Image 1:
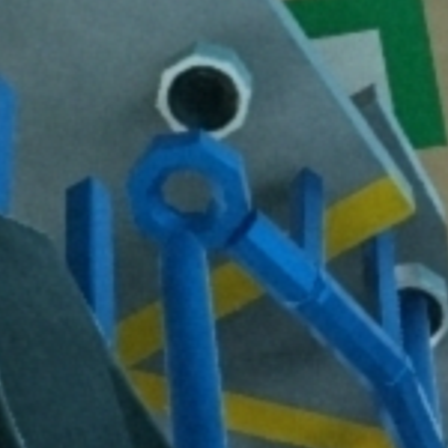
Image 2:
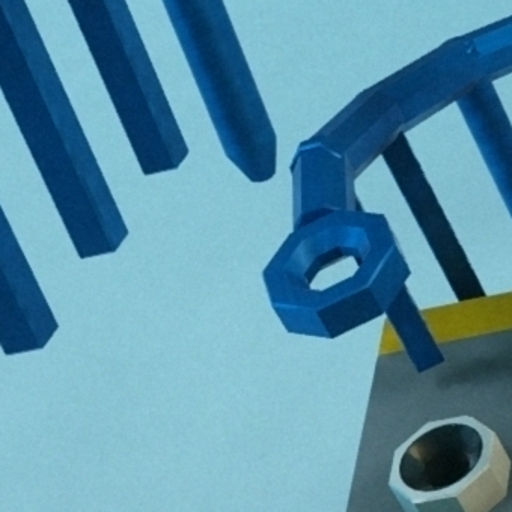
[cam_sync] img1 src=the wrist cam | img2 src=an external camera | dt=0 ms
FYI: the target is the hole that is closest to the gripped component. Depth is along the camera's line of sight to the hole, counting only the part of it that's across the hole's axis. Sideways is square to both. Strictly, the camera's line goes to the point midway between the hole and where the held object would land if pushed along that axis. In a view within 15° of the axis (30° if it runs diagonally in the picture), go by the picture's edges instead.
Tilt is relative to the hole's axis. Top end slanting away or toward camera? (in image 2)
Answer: away
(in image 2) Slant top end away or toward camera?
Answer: toward
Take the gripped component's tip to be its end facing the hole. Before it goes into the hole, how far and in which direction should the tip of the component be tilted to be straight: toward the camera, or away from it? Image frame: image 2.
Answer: 13° away from the camera
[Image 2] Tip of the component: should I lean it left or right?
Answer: Right.
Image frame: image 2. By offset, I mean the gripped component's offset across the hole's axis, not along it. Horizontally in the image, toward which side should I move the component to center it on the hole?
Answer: The right.
